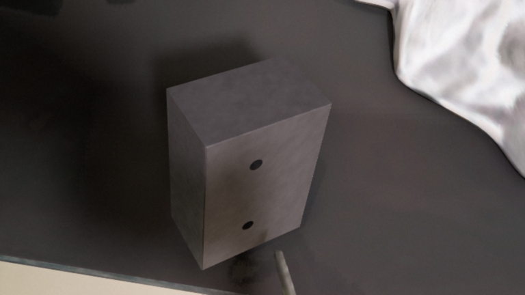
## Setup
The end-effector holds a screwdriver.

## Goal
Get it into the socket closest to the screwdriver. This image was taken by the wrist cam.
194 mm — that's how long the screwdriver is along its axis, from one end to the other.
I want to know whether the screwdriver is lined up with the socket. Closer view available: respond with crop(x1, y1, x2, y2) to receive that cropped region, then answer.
crop(230, 190, 330, 290)
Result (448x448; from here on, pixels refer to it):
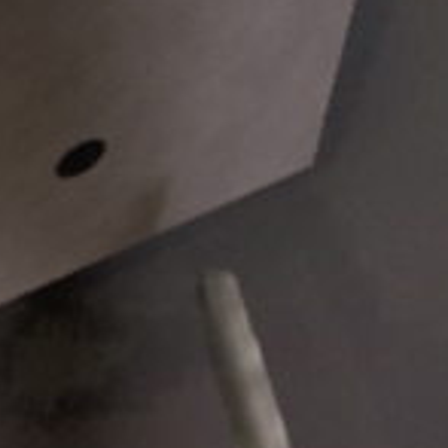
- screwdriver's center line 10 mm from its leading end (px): (234, 353)
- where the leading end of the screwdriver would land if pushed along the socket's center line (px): (116, 138)
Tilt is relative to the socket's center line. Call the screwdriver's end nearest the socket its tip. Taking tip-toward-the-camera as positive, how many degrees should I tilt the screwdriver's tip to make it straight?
24.0 degrees
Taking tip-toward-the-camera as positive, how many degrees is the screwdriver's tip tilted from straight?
-24.0 degrees
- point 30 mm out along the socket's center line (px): (240, 402)
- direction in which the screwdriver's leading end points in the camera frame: [-0.18, -0.51, 0.84]
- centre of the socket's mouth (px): (80, 158)
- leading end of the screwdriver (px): (211, 280)
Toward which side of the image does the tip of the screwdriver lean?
Right
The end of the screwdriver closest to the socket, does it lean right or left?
It leans right.
